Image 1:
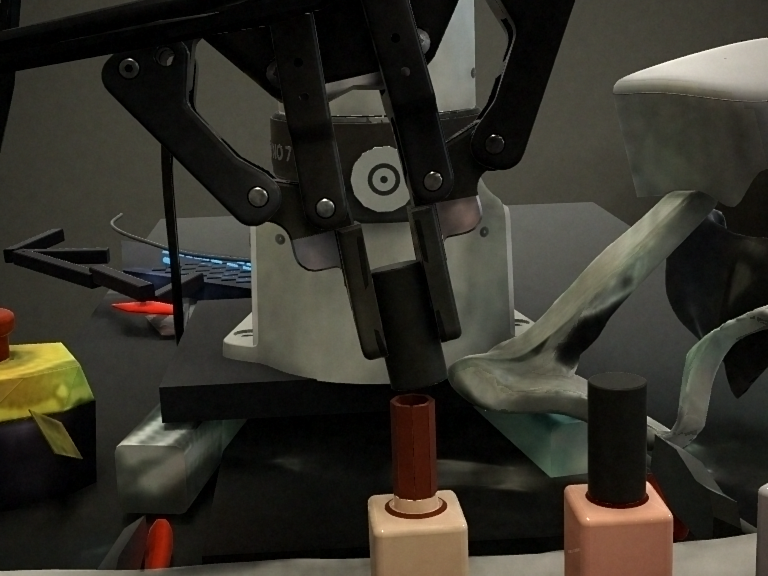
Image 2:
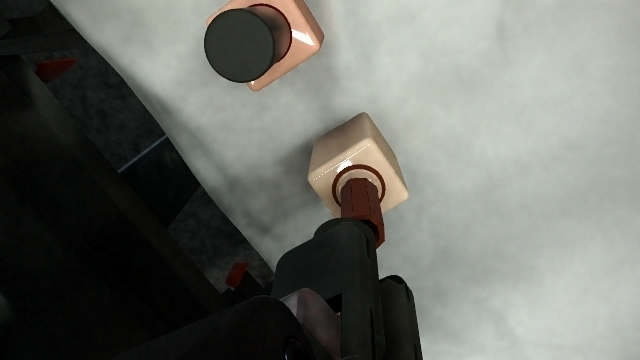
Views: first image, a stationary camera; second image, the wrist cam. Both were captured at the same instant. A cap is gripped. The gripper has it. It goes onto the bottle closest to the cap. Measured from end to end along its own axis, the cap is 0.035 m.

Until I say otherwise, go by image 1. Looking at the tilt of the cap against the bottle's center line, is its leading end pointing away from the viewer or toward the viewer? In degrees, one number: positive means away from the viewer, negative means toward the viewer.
-6
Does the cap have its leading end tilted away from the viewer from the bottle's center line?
no
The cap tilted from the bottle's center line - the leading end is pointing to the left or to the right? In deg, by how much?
right, 11°
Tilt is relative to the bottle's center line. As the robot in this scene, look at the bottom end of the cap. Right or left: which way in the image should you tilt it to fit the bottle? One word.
left
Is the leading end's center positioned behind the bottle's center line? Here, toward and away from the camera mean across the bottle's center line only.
yes
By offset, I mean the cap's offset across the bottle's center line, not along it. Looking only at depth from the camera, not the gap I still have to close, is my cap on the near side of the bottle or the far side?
It's on the far side.
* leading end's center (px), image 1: [420, 382]
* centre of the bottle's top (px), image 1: [412, 400]
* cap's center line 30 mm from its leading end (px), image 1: [396, 281]
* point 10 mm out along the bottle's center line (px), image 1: [411, 366]
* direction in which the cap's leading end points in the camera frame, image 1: [0.22, 0.97, 0.11]
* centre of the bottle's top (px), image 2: [362, 234]
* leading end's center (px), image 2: [343, 241]
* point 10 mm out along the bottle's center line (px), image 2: [364, 253]
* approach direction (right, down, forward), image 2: [0.04, -0.37, 0.93]
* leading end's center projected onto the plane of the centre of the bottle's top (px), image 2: [343, 234]
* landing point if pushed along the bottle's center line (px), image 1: [420, 394]
